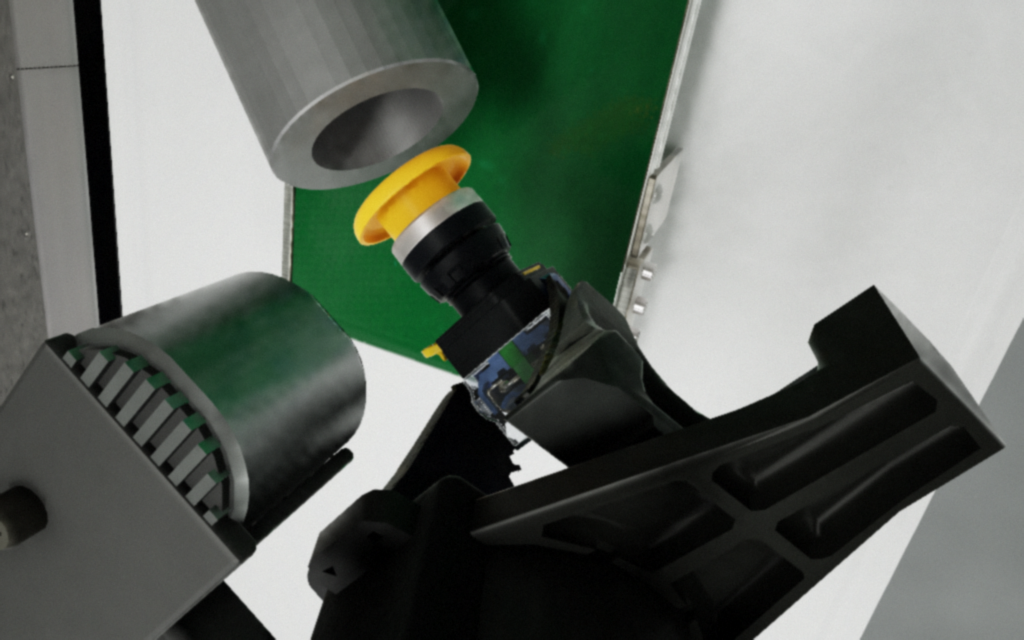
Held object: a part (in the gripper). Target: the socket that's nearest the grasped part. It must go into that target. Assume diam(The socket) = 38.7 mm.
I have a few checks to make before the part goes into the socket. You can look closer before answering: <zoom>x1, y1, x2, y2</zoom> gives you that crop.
<zoom>230, 0, 670, 440</zoom>
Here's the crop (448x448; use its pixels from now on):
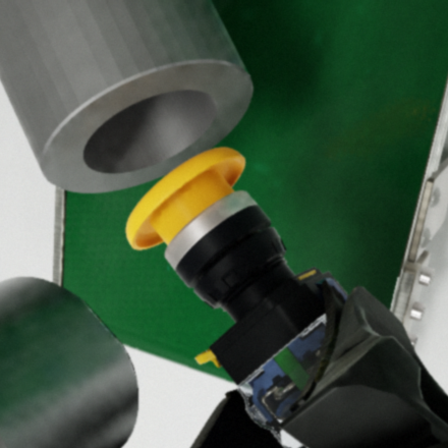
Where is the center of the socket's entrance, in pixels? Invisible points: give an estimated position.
[151, 134]
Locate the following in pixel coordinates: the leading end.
[176, 188]
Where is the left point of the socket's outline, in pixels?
[86, 164]
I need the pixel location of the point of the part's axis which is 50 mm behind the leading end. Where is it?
[293, 334]
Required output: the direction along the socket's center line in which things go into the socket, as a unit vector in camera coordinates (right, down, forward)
[-0.44, -0.89, 0.14]
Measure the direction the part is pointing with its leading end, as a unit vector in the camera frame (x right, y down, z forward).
[-0.62, -0.78, 0.07]
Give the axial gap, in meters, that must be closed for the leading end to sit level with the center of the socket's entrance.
0.0167 m
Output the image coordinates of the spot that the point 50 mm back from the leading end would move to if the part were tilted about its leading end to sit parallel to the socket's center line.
[257, 355]
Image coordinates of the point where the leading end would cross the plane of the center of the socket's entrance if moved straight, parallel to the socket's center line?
[151, 134]
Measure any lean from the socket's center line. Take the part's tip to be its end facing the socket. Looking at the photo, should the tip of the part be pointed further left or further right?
It should be pointed further right.
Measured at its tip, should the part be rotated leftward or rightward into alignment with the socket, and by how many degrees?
Rightward, 13°
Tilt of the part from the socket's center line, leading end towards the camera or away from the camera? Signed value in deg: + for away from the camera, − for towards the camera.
-3
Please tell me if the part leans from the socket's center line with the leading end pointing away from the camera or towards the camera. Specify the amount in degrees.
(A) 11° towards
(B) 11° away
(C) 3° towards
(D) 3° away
C
